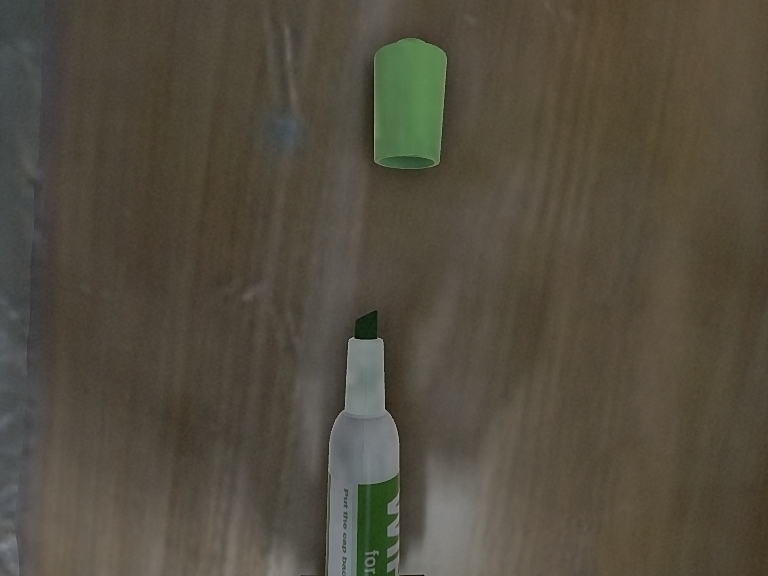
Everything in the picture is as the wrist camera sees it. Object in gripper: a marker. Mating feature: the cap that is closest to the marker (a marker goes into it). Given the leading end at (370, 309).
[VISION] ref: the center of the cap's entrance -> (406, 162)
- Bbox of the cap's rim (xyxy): [378, 156, 434, 168]
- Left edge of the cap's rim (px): (378, 161)
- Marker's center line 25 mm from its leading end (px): (368, 418)
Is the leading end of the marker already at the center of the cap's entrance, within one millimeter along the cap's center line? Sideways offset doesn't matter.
No
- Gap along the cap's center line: 34.8 mm
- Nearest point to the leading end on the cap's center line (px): (401, 307)
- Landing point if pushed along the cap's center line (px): (374, 154)
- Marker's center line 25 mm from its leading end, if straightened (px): (367, 416)
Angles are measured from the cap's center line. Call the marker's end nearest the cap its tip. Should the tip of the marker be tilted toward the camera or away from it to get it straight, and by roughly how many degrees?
Toward the camera, 4°
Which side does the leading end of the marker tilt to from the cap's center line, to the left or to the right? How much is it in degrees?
1 degree left
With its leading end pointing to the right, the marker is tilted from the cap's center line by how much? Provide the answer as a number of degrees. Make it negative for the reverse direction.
-1
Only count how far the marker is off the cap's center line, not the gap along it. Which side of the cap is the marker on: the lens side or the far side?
the lens side
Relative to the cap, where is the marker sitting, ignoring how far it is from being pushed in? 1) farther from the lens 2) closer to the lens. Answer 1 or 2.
2
